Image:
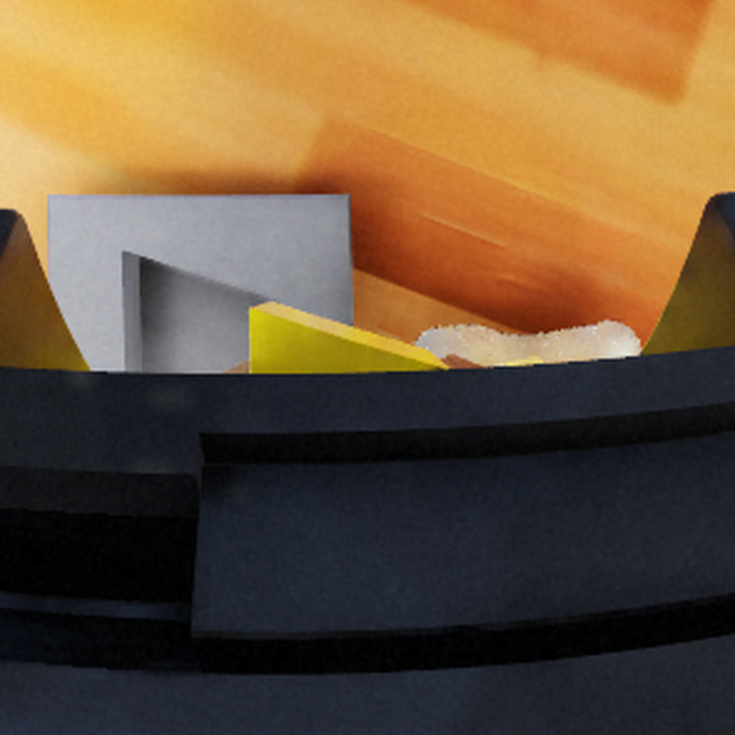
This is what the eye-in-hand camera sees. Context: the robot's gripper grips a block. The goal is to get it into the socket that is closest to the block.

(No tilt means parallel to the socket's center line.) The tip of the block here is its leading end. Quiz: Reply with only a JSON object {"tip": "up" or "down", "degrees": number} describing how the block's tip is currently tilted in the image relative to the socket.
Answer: {"tip": "down", "degrees": 5}

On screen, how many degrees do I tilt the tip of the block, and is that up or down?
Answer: 5°, up

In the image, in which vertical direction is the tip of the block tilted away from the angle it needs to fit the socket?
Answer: Down

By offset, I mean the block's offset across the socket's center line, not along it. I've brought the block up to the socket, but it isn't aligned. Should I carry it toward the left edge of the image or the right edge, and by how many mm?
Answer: The left edge, 28.9 mm

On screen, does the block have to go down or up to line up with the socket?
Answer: Up

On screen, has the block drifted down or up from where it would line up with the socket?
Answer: Down
